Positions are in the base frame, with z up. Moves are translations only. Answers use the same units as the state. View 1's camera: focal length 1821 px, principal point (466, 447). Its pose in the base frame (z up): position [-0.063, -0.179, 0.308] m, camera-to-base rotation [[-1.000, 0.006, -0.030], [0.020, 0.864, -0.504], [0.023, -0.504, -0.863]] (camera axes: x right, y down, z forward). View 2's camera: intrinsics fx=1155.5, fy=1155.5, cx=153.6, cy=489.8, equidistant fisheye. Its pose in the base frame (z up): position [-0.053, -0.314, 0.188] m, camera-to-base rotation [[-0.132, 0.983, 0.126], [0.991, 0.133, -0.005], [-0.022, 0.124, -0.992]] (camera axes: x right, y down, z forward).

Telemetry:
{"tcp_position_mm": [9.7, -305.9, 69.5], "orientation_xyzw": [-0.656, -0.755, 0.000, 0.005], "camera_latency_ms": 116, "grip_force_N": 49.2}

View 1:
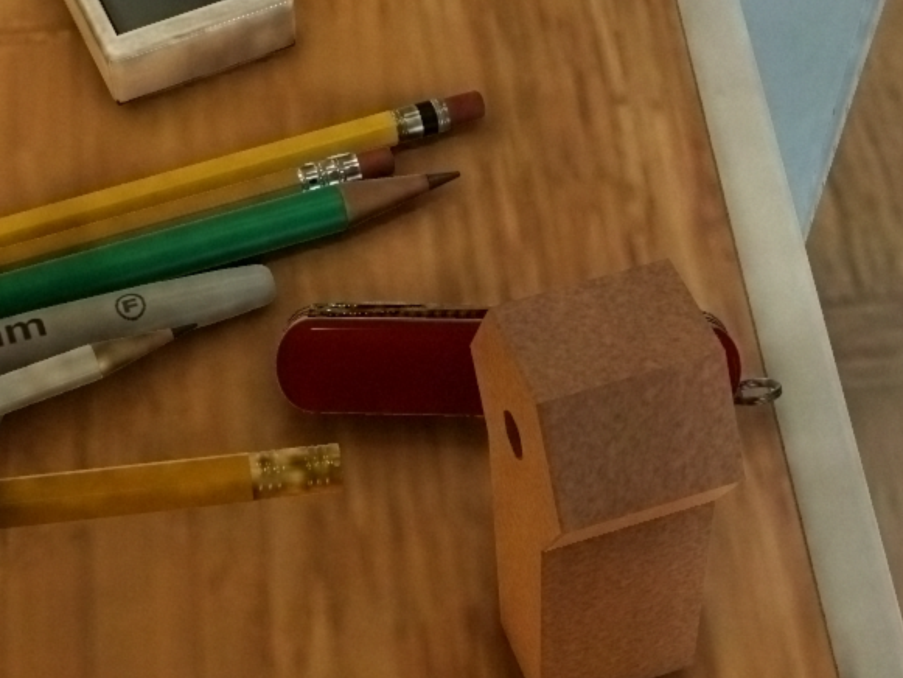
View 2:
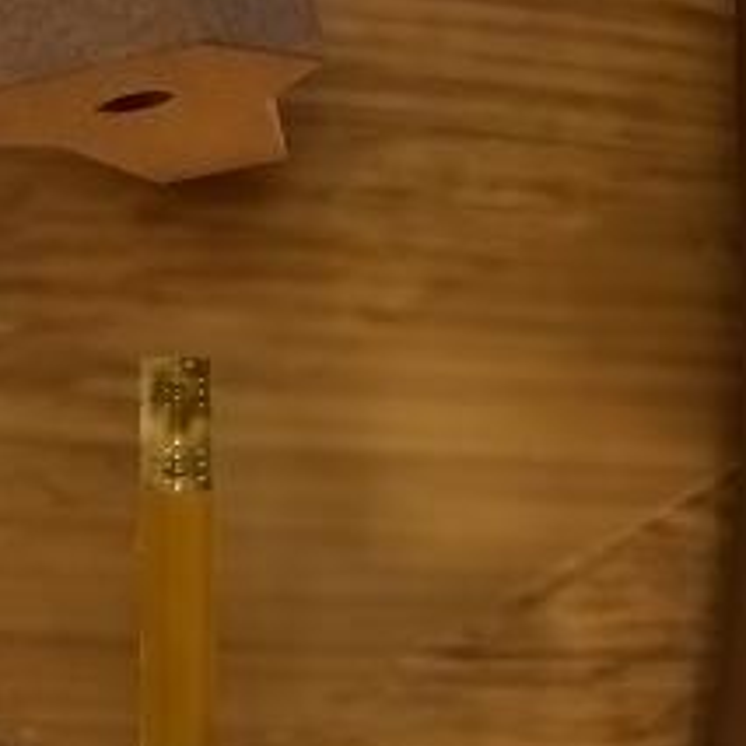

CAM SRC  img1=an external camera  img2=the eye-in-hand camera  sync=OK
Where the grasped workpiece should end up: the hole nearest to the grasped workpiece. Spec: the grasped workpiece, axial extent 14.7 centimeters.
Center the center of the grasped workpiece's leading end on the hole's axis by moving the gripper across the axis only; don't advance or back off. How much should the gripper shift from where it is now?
[-0.2, 0.5, -4.4]
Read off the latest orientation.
[-0.656, -0.755, 0.000, 0.005]
